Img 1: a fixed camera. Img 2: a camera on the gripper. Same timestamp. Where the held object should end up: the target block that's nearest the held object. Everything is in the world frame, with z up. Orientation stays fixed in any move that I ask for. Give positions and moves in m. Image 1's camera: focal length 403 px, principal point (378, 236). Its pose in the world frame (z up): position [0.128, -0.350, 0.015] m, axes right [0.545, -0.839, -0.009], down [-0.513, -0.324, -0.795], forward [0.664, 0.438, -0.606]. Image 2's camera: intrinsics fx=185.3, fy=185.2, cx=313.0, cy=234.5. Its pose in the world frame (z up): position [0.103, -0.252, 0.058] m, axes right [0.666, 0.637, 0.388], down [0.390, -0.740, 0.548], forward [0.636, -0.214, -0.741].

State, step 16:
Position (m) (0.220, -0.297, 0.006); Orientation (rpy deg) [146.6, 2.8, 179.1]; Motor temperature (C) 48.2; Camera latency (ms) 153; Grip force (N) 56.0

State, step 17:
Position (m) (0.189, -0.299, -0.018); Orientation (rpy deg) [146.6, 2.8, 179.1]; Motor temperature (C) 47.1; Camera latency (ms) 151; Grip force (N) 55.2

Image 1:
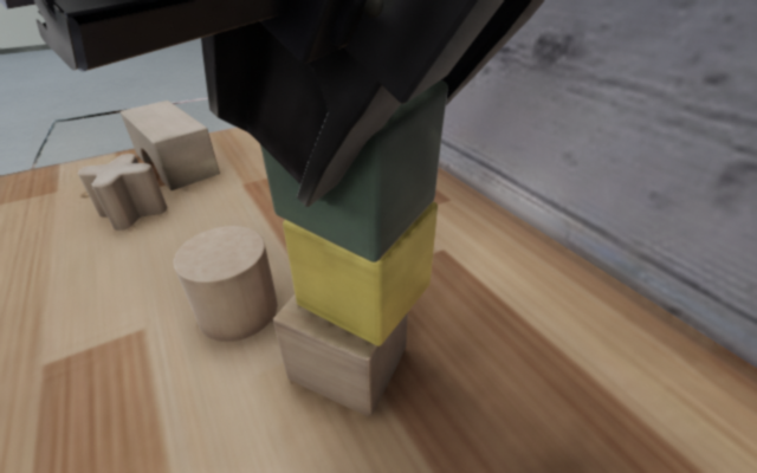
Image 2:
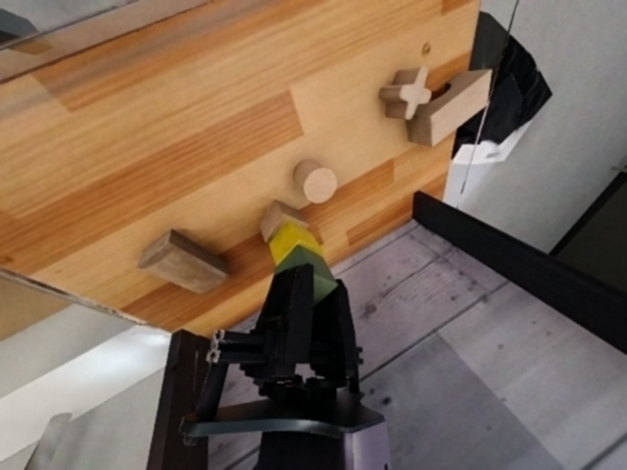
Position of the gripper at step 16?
(0.220, -0.297, 0.006)

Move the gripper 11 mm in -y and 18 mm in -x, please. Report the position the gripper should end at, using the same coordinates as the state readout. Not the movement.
(0.171, -0.310, -0.018)
